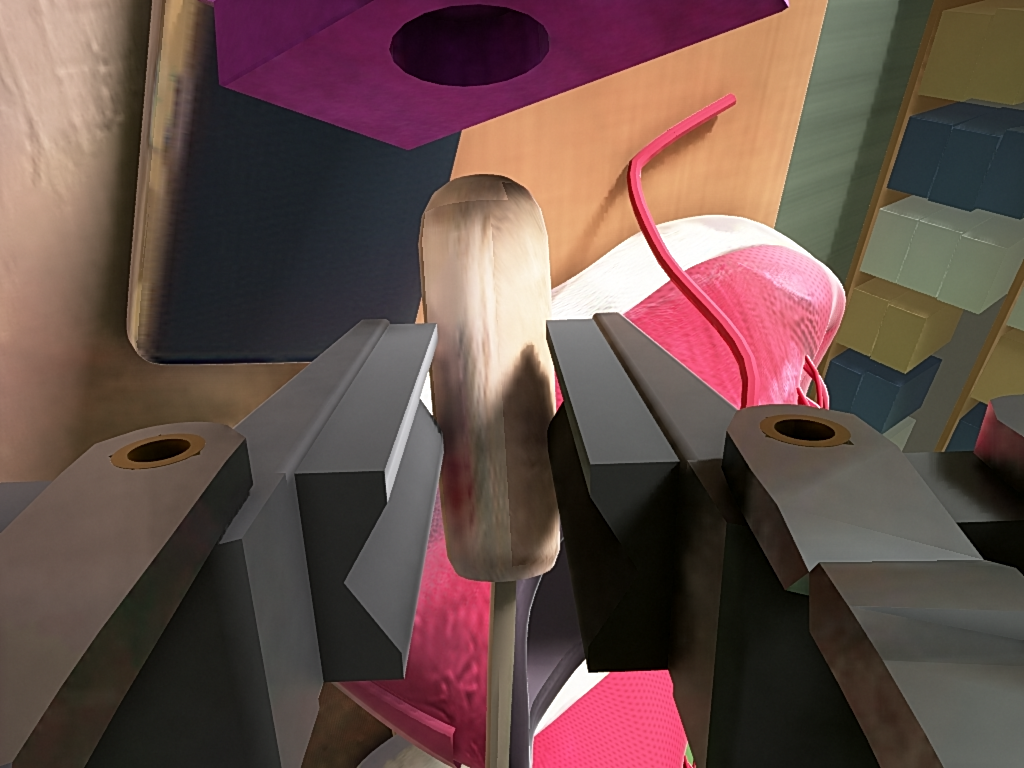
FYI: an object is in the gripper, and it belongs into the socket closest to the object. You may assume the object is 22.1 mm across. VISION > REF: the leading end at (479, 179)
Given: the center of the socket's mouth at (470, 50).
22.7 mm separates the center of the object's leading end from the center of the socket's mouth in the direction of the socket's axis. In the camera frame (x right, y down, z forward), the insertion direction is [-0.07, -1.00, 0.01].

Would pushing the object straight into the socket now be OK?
Yes. It's lined up and straight, so push it straight in.
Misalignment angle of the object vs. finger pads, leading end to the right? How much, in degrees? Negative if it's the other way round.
-2
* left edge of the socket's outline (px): (390, 54)
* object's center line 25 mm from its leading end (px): (488, 324)
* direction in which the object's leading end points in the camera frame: [-0.06, -1.00, -0.03]
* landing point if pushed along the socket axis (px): (470, 48)
